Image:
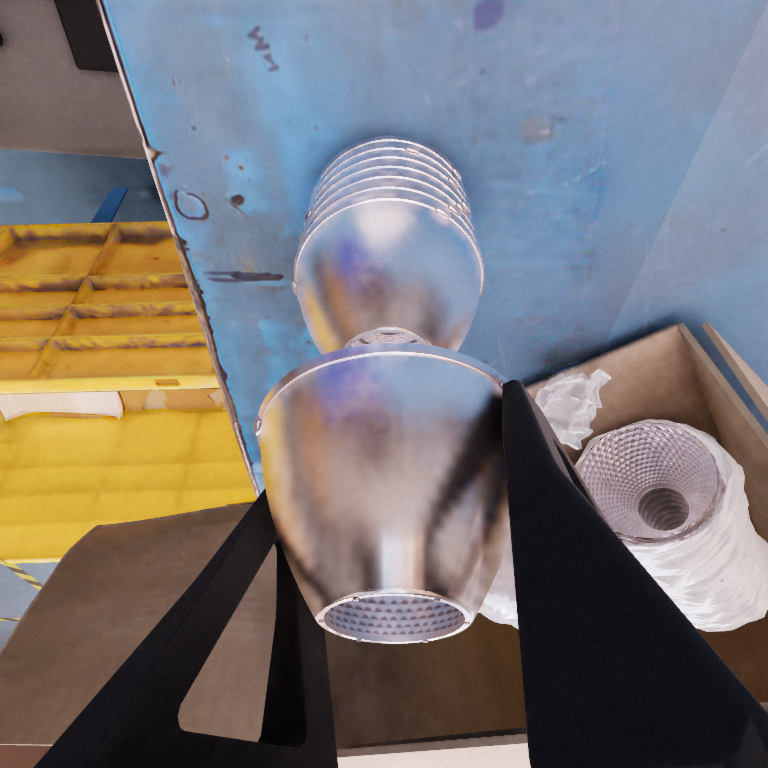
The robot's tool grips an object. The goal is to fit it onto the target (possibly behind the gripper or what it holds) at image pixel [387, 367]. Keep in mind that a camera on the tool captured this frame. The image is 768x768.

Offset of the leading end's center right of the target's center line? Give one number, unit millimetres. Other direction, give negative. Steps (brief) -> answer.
Leading end at (393, 441), target at (387, 367)
Gap along the axis ≈ 31.2 mm
Pushed straight on, it lands at (393, 360)
Its miss has a component of 6.2 px right
Scale that way ≈ 3.19 px/mm
Offset = 6.2 / 3.19 = 1.9 mm
So: 1.9

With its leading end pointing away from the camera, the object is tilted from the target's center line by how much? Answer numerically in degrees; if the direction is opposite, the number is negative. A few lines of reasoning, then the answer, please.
If it were straight, the object would be seen about 53° from end-on
It's seen about 54° from end-on
Its tail end leans 54 - 53 = 1° away from the camera, so its leading end points towards the camera
So: -1

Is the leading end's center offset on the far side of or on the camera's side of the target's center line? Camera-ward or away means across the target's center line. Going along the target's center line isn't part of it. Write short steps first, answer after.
Leading end at (393, 441), target at (387, 367)
Gap along the axis ≈ 31.2 mm
Pushed straight on, it lands at (393, 360)
Its miss has a component of 6.7 px towards the camera
Scale that way ≈ 2.29 px/mm
Offset = 6.7 / 2.29 = 2.9 mm
So: camera's side

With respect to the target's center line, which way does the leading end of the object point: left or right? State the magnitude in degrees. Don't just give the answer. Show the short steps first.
Leading end at (393, 441)
30 mm back along its center line: (393, 550)
If it were straight, that would be at (392, 550)
The difference has a component of 0.9 px right
At about 4.47 px/mm, that's 0.9 / 4.47 = 0.2 mm
Its tail end leans asin(0.2 / 30) = 0° that way
So: 0 degrees
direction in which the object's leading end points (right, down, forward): [0.01, -0.73, 0.68]
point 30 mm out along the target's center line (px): (386, 444)
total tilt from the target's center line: 0 degrees
